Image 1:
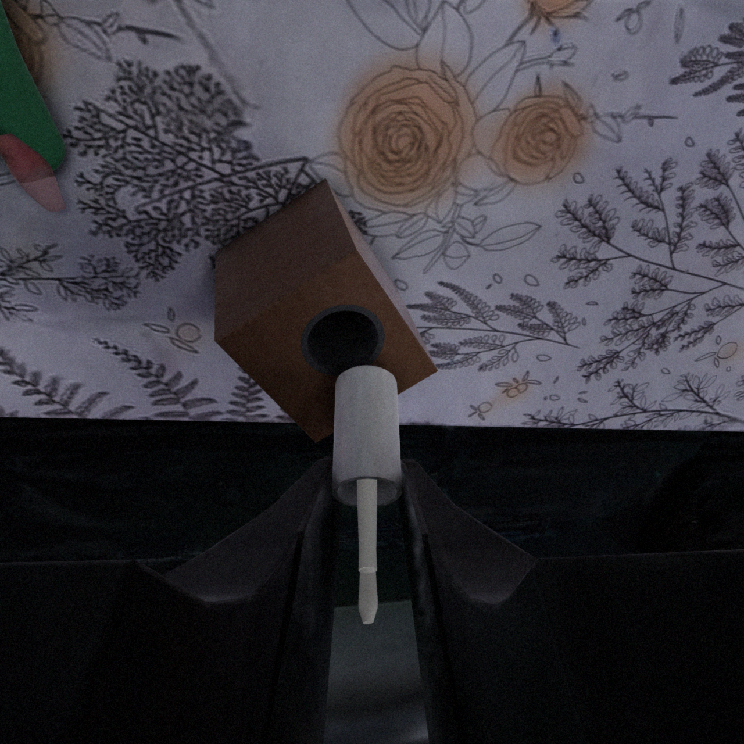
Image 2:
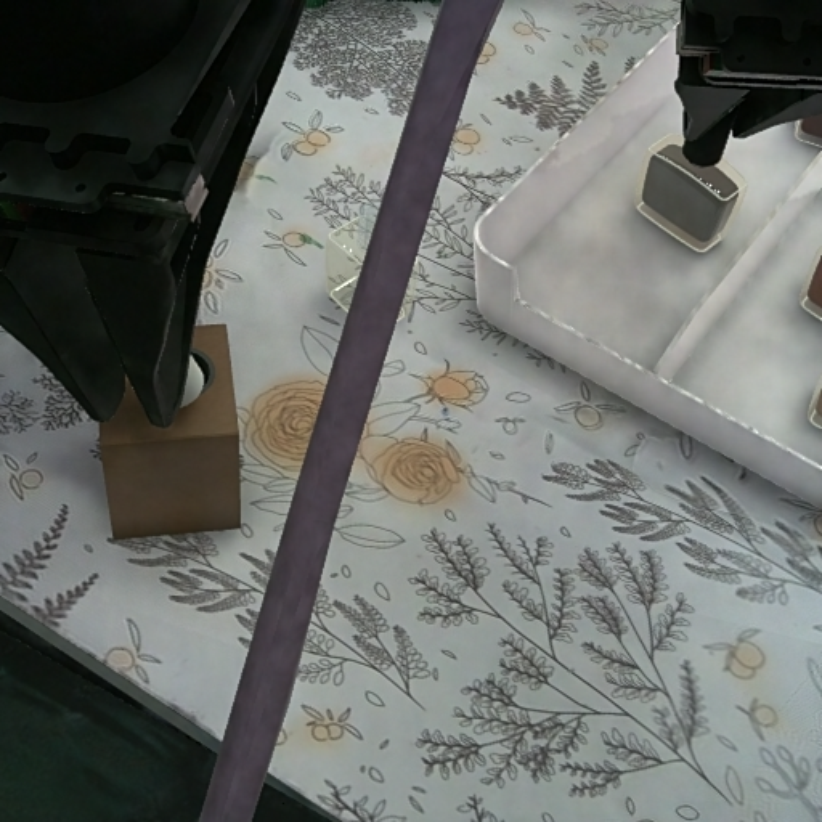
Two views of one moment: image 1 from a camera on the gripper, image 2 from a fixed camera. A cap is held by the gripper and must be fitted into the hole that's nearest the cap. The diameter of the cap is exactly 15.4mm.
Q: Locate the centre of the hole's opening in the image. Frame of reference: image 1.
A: (343, 341)
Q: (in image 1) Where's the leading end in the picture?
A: (366, 382)
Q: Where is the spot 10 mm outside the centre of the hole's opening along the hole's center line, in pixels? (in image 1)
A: (350, 365)
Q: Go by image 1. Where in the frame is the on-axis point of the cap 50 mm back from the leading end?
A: (367, 583)
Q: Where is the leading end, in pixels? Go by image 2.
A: (179, 386)
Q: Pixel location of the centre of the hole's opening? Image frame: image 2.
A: (179, 372)
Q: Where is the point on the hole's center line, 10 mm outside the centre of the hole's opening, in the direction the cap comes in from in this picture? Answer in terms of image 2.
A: (178, 350)
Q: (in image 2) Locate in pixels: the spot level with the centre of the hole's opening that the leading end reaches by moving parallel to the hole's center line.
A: (180, 399)
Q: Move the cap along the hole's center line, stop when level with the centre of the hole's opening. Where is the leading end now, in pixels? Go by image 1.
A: (361, 368)
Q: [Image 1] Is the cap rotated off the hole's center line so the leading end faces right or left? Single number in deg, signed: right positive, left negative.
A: +13.9
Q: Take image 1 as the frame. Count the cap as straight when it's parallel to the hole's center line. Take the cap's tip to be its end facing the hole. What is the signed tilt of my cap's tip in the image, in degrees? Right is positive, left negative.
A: 13.9°
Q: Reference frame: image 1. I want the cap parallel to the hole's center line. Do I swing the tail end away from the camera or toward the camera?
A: Toward
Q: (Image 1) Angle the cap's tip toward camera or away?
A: away
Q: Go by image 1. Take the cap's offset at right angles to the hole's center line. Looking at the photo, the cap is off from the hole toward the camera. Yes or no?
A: No
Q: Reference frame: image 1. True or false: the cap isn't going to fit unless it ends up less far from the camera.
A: True
